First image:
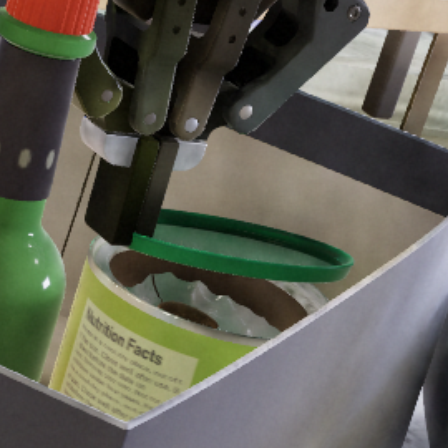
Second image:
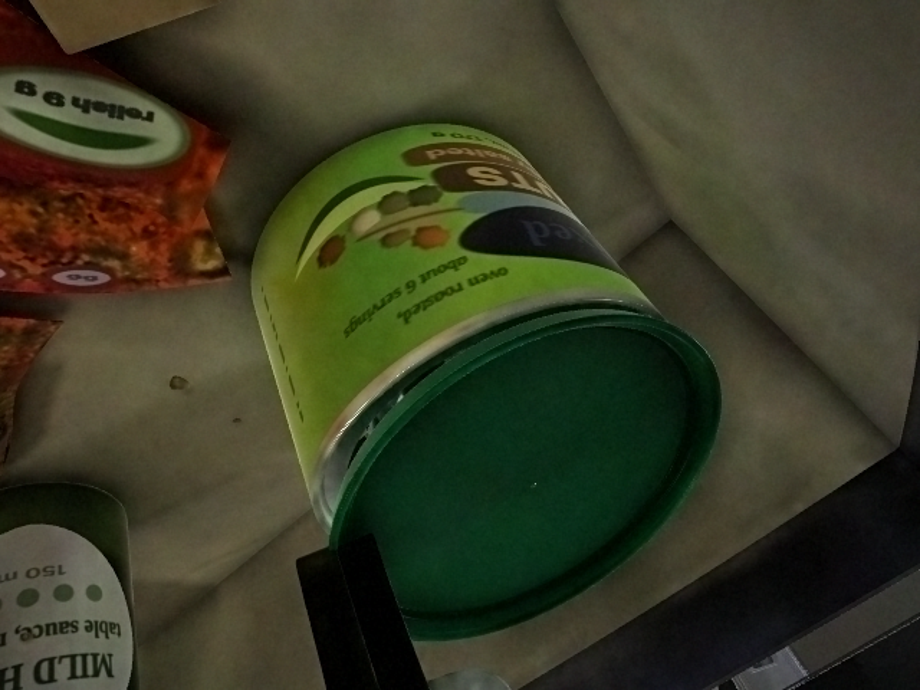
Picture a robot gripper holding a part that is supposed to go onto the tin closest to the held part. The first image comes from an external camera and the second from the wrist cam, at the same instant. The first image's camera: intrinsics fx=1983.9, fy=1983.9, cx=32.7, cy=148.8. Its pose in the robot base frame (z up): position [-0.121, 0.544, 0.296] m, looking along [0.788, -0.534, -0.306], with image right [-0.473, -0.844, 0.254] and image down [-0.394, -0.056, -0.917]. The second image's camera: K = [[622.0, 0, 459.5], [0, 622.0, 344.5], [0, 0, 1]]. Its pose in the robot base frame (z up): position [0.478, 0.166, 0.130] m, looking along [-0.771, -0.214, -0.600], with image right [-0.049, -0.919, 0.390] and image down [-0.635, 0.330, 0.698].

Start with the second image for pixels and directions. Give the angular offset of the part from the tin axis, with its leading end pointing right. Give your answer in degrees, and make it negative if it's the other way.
-5
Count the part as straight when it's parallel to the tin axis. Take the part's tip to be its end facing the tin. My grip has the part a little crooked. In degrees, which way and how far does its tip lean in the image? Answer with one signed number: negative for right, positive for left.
5°
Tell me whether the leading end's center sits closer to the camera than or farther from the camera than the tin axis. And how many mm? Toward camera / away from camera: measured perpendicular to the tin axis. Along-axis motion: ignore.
closer, 1.0 mm
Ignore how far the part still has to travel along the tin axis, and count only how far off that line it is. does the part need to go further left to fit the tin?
yes
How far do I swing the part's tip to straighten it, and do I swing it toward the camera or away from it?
11°, toward the camera
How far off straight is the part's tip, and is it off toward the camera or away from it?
11°, away from the camera
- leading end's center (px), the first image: [220, 252]
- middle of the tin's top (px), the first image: [213, 280]
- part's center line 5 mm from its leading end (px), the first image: [223, 237]
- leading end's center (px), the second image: [530, 481]
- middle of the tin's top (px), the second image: [507, 447]
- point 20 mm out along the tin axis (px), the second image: [551, 526]
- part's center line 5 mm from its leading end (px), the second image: [542, 498]
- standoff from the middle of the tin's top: 10.0 mm
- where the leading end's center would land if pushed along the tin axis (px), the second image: [509, 443]
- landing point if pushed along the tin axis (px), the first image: [212, 279]
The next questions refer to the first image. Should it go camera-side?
Yes.
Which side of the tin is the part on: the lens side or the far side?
the far side
